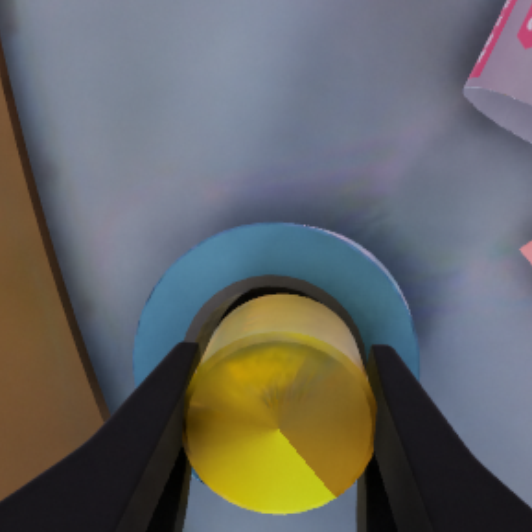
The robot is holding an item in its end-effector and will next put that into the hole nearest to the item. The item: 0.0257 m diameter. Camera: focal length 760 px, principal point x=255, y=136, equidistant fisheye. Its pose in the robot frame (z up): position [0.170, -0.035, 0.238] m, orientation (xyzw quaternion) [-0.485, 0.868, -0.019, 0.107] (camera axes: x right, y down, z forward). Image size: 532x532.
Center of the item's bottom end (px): x=282, y=369
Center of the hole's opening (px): x=272, y=368
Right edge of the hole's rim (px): x=355, y=369
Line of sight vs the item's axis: 16 deg
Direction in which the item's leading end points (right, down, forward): [0.05, 0.04, 1.00]
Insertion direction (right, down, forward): [0.17, 0.14, 0.98]
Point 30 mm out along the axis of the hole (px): x=238, y=405

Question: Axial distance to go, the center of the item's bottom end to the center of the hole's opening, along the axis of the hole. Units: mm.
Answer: Hard to tell when looking along the axis: about 0 to 6 mm. A look from the side would settle it.
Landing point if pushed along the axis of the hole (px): x=284, y=367

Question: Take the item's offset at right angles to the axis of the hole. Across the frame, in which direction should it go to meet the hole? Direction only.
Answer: left

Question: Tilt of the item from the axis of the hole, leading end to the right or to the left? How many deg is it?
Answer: Left, 7 deg

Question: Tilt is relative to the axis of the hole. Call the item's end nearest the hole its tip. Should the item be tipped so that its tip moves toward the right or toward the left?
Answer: Its tip should move toward the right.

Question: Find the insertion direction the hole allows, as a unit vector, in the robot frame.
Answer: [0.00, 0.00, -1.00]

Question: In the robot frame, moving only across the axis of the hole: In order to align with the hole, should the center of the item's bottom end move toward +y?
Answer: Yes

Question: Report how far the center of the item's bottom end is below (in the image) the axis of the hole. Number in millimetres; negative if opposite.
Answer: -0.1

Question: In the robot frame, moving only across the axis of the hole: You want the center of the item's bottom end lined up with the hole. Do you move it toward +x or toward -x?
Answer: +x

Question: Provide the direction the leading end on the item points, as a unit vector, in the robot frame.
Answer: [0.15, 0.05, -0.99]

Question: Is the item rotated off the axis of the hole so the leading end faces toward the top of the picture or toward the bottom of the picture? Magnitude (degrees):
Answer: Up, 6 deg

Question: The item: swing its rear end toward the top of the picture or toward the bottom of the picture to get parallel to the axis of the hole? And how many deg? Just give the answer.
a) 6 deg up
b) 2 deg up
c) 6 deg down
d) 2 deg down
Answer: a

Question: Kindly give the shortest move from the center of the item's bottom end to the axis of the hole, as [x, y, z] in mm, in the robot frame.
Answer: [0.9, 1.8, 0.0]
